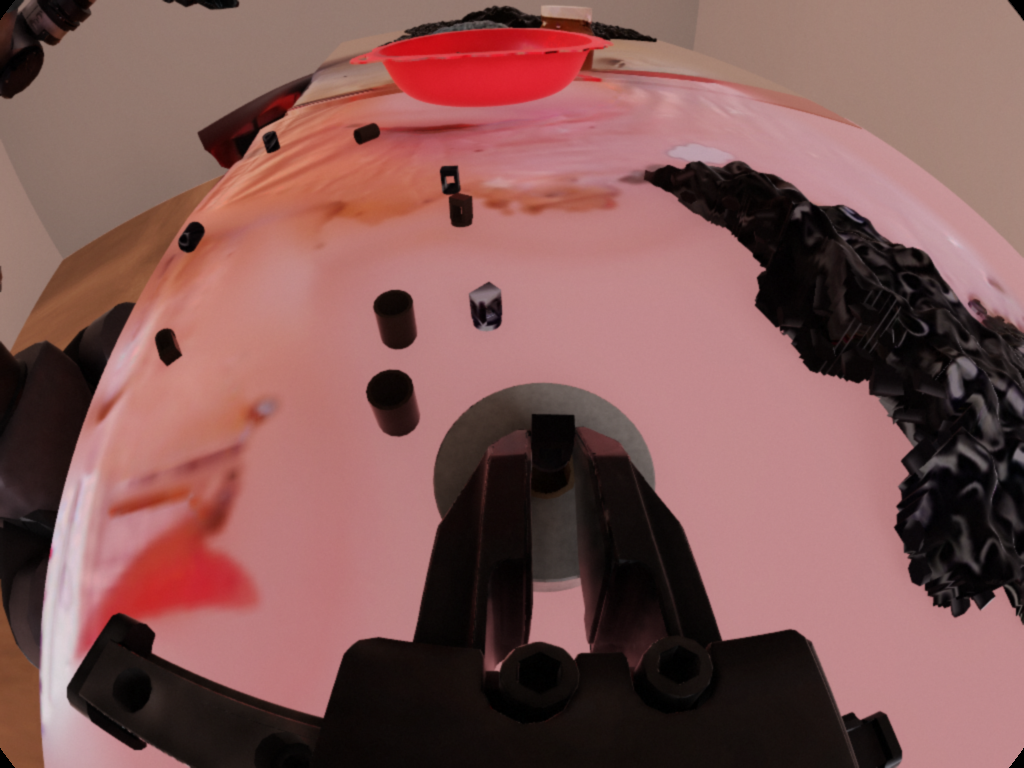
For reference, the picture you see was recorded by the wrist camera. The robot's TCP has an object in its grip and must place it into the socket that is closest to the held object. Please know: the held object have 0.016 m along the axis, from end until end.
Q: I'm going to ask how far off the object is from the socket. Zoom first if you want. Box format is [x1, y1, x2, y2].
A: [470, 390, 600, 520]
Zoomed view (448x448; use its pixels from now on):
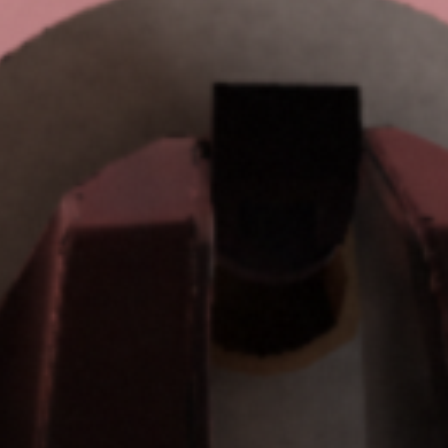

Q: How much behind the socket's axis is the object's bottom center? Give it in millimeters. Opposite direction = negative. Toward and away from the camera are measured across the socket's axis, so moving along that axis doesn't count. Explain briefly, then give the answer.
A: Bottom at (272, 215), socket at (260, 277)
Gap along the axis ≈ 6.3 mm
Pushed straight in, it lands at (268, 253)
Its miss has a component of 24.7 px away from the viewer
Scale that way ≈ 11.14 px/mm
Offset = 24.7 / 11.14 = 2.2 mm
=> 2.2

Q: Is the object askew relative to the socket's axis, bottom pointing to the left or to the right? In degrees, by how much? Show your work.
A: Bottom at (272, 215)
10 mm back along its center line: (281, 165)
If it were straight, that would be at (279, 146)
The difference has a component of 3.5 px to the right
At about 14.18 px/mm, that's 3.5 / 14.18 = 0.2 mm
Its tail end leans asin(0.2 / 10) = 1° that way, so its bottom points to the left
=> 1° left

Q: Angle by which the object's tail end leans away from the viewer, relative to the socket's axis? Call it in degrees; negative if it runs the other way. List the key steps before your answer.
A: Bottom at (272, 215)
10 mm back along its center line: (281, 165)
If it were straight, that would be at (279, 146)
The difference has a component of 17.7 px toward the viewer
At about 12.11 px/mm, that's 17.7 / 12.11 = 1.5 mm
Its tail end leans asin(1.5 / 10) = 9° that way, so its bottom points away from the viewer
=> -9
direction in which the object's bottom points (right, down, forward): [0.02, 0.49, 0.87]
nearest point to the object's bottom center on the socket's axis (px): (264, 240)
